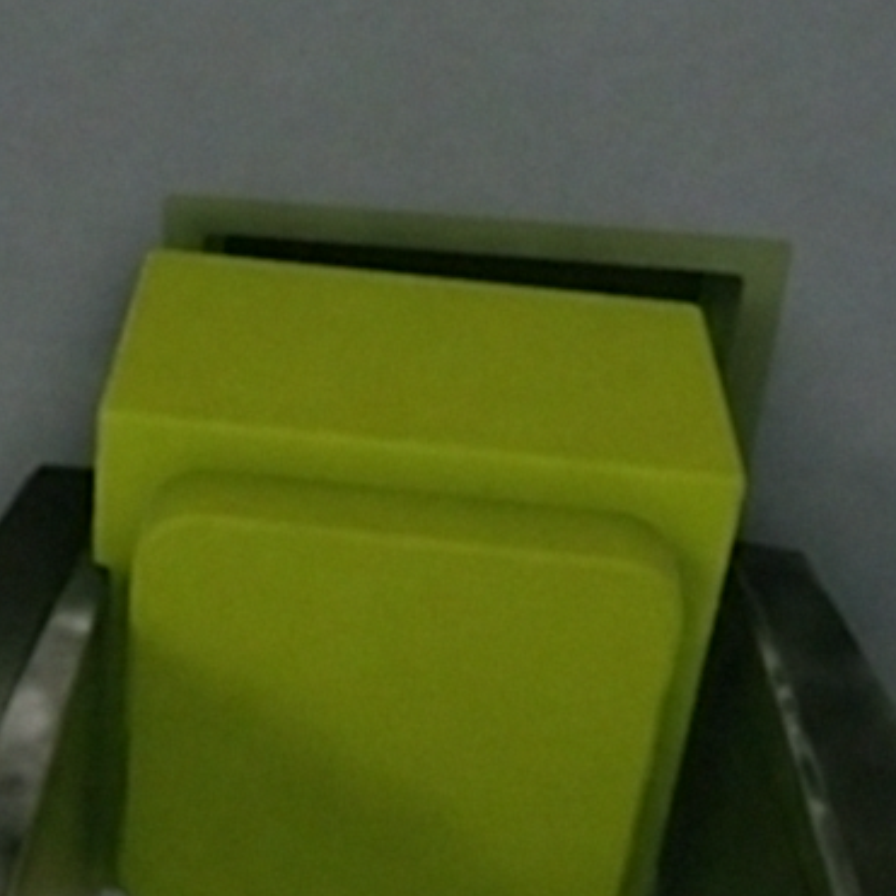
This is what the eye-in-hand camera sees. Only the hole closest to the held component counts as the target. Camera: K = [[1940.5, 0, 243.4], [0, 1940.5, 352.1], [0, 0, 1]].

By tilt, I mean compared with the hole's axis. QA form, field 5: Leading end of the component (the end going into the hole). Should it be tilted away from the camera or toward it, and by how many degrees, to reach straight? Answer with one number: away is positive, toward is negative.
-2°
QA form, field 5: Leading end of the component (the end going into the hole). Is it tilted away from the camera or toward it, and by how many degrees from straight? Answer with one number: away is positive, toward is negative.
2°
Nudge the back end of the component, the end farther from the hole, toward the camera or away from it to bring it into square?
Away from it
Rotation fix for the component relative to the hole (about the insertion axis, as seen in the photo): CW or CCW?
CCW
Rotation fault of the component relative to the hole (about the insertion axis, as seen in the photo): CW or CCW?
CW
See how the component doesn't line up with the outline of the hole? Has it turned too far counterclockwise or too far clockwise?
clockwise
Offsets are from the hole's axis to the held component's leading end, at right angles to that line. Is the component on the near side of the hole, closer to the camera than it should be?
Yes
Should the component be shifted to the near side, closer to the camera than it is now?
No
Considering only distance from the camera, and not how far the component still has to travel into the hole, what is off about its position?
It is too close to the camera
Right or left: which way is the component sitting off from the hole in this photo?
left
